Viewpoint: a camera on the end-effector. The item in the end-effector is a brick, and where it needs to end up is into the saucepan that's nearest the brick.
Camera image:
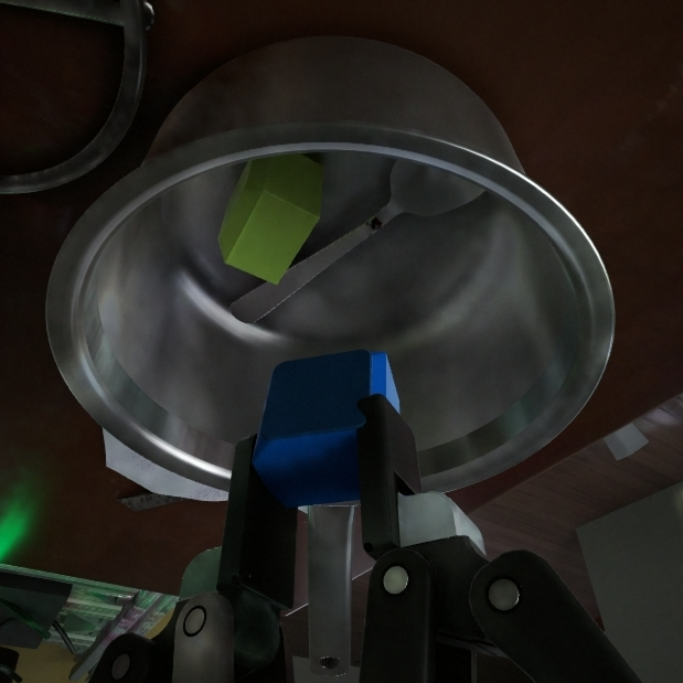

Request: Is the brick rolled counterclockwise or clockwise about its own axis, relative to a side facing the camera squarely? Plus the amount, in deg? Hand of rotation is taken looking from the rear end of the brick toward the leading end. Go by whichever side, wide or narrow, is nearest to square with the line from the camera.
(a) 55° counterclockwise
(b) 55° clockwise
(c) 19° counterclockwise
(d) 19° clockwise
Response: c

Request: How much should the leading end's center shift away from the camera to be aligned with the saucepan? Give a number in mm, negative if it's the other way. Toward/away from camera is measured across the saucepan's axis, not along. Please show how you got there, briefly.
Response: Leading end at (336,382), saucepan at (334,383)
Gap along the axis ≈ 4.4 mm
Pushed straight in, it lands at (336,370)
Its miss has a component of 12.4 px towards the camera
Scale that way ≈ 2.21 px/mm
Offset = 12.4 / 2.21 = 5.6 mm
Answer: 5.6

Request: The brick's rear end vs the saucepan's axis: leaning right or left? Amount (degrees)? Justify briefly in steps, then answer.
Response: Leading end at (336,382)
30 mm back along its center line: (327,470)
If it were straight, that would be at (334,478)
The difference has a component of 6.6 px left
At about 4.15 px/mm, that's 6.6 / 4.15 = 1.6 mm
Its rear end leans asin(1.6 / 30) = 3° that way, so its leading end points right
Answer: Left, 3°

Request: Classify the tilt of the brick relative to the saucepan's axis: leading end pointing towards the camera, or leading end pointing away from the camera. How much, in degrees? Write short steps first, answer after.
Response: If it were straight, the brick would be seen about 51° from end-on
It's seen about 45° from end-on
Its rear end leans 51 - 45 = 6° towards the camera, so its leading end points away from the camera
Answer: Away, 6°

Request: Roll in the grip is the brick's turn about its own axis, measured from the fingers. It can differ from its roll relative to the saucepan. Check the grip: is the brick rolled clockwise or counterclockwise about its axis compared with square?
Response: Clockwise

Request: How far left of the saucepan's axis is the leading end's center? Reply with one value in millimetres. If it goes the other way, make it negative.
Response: -0.5

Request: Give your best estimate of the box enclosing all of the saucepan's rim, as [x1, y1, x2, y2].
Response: [74, 152, 586, 499]

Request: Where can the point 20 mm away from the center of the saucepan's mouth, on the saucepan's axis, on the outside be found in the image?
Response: (333,440)

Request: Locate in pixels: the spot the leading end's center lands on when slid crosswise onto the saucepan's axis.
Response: (334,394)

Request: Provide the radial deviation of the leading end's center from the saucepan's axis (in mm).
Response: 5.6 mm
